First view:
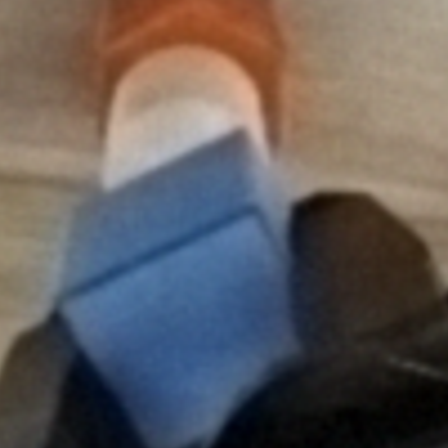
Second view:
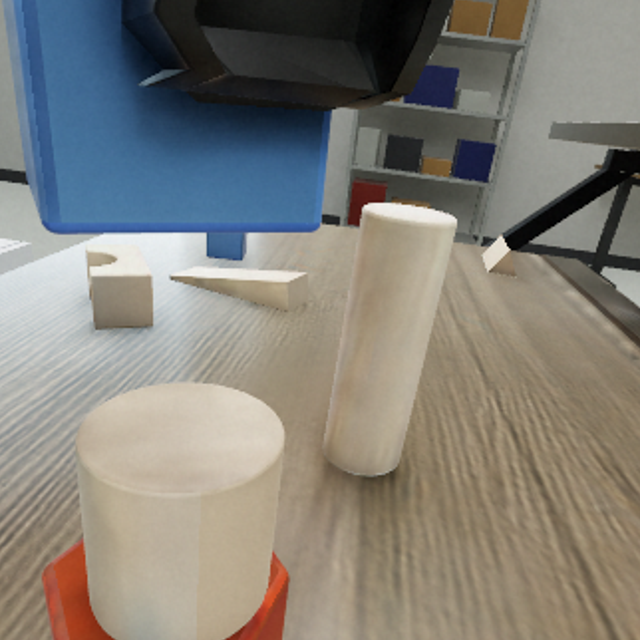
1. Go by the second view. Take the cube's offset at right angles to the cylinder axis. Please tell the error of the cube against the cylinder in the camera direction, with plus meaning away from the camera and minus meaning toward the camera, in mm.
+2.1 mm
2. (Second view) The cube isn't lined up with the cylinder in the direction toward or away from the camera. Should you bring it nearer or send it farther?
Nearer
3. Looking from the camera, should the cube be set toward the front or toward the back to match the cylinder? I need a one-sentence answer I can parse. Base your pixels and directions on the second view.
It should be set toward the front.
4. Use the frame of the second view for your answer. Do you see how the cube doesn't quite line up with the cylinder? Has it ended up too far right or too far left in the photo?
It's ended up too far left.
